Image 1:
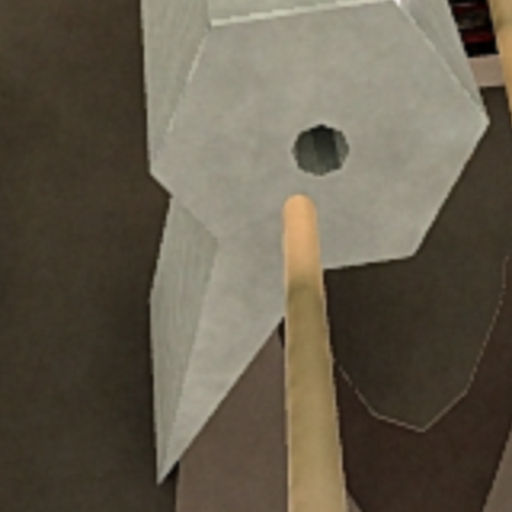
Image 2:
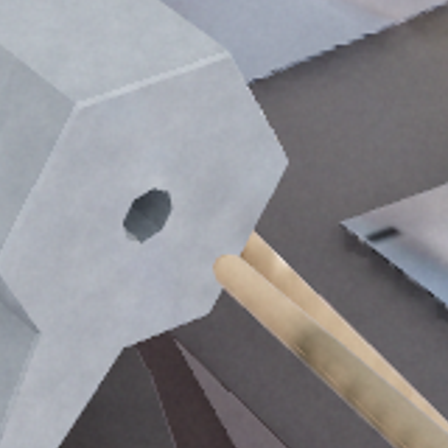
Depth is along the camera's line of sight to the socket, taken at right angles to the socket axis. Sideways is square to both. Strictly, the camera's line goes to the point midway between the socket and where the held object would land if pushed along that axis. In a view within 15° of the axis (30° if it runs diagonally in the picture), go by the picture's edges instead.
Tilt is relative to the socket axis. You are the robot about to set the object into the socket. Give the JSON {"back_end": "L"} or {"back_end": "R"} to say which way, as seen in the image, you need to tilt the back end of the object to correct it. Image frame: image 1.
{"back_end": "R"}
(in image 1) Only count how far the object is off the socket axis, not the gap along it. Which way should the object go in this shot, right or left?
It should go right.
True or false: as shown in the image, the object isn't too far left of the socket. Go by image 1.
False
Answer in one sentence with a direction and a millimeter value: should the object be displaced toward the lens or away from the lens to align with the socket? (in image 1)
It should be displaced 5.1 mm away from the lens.
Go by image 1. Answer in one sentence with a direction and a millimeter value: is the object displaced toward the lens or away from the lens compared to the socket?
It is displaced 5.1 mm toward the lens.
